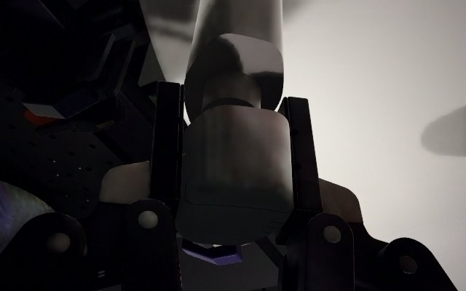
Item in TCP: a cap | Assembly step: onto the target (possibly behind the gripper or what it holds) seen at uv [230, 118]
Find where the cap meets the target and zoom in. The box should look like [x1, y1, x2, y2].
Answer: [110, 41, 360, 291]
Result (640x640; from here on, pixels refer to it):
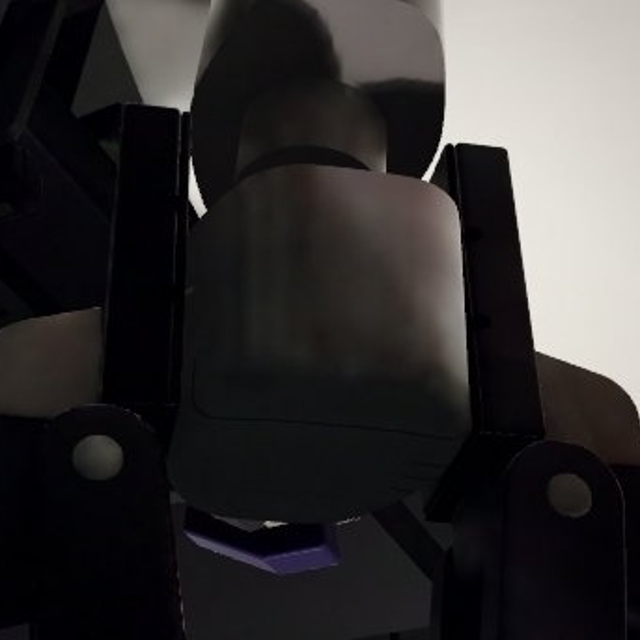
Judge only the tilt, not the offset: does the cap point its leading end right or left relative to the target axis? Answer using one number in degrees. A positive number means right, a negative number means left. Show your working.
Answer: Leading end at (310, 277)
20 mm back along its center line: (310, 450)
If it were straight, that would be at (300, 433)
The difference has a component of 11.1 px right
At about 9.91 px/mm, that's 11.1 / 9.91 = 1.1 mm
Its rear end leans asin(1.1 / 20) = 3° that way, so its leading end points left
Final answer: -3
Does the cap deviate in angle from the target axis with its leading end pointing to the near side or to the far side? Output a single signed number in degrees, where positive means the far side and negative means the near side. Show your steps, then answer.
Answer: If it were straight, the cap would be seen about 51° from end-on
It's seen about 62° from end-on
Its rear end leans 62 - 51 = 11° to the far side, so its leading end points to the near side
Final answer: -11
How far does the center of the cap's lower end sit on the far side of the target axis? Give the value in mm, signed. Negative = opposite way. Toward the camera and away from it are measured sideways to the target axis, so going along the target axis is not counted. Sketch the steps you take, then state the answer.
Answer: Leading end at (310, 277), target at (309, 199)
Gap along the axis ≈ 14.1 mm
Pushed straight on, it lands at (316, 184)
Its miss has a component of 16.2 px to the near side
Scale that way ≈ 5.75 px/mm
Offset = 16.2 / 5.75 = 2.8 mm
Final answer: -2.8
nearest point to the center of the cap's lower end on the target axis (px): (302, 293)
